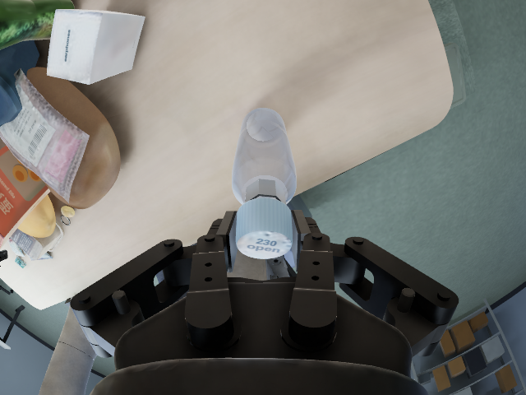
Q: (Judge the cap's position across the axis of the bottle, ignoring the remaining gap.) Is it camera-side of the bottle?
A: Yes.

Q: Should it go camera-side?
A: No.

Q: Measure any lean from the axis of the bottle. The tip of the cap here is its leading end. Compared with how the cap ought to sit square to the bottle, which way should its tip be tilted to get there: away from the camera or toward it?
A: Away from the camera

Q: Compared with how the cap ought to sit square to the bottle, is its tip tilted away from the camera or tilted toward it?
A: Toward it

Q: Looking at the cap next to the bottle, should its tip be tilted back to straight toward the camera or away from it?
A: Its tip should be tilted back away from the camera.
